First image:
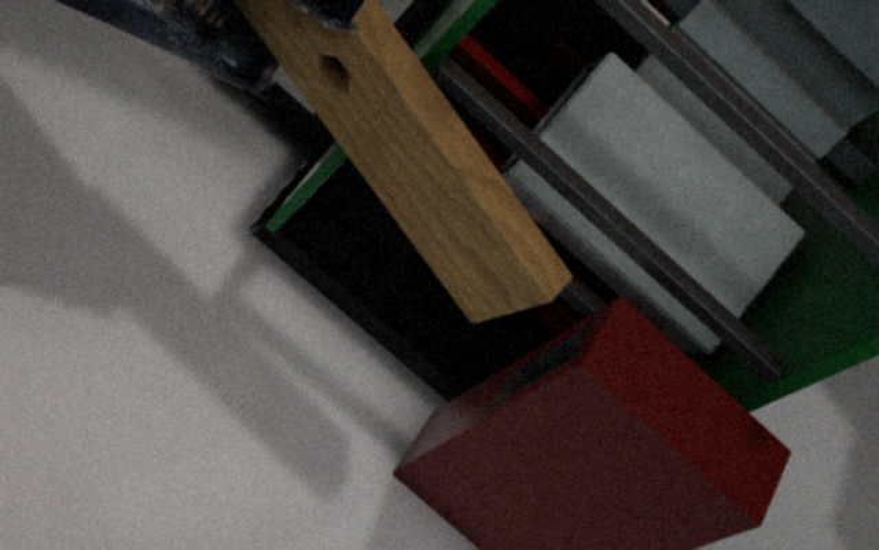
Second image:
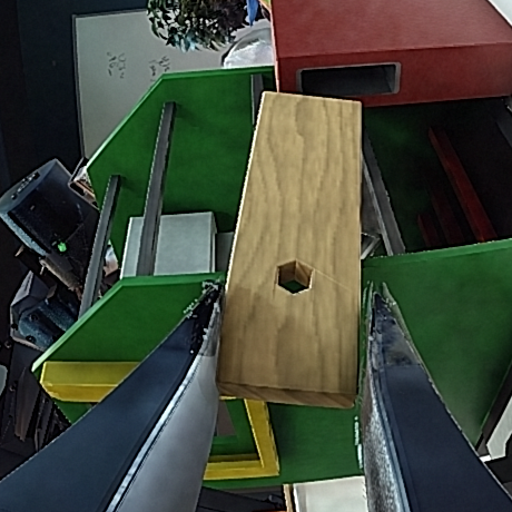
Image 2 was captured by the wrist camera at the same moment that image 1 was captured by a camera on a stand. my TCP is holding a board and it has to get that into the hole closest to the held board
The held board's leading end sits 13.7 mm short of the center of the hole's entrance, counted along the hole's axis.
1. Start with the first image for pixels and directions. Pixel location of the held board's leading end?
x=521, y=302

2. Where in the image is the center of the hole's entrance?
x=541, y=364

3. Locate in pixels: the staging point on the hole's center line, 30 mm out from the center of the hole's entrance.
x=431, y=266

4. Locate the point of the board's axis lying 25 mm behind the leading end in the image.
x=446, y=198

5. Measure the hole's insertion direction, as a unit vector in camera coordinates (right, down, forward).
[0.74, 0.66, 0.14]

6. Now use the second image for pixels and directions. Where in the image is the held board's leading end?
x=311, y=106

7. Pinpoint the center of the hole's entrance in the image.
x=348, y=81

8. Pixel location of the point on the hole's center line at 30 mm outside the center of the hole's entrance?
x=368, y=143

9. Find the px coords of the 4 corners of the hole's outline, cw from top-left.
x=300, y=70, x=396, y=63, x=394, y=92, x=301, y=99

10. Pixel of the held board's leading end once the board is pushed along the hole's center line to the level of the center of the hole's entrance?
x=306, y=80

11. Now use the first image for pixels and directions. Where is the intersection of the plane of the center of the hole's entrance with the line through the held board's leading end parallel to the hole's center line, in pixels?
x=573, y=349

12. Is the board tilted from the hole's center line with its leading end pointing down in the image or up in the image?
down

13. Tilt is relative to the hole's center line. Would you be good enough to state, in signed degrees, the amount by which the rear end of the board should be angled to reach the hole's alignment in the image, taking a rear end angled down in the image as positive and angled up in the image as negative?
+11°

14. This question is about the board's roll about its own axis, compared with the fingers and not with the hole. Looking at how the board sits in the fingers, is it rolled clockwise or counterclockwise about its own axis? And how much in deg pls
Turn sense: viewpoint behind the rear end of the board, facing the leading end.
clockwise, 5°

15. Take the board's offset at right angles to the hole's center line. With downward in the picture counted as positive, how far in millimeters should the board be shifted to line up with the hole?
+6.6 mm

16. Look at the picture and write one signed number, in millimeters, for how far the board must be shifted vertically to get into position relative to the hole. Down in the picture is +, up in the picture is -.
+6.6 mm

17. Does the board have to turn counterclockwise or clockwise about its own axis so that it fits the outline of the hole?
counterclockwise

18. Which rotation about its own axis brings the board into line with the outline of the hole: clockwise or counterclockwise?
counterclockwise

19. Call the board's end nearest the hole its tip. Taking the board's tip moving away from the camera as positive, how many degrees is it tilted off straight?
4°

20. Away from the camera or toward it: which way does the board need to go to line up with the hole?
away

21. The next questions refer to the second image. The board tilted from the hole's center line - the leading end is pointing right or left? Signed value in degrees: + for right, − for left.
11

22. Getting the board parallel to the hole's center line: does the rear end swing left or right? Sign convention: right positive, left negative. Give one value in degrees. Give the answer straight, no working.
11
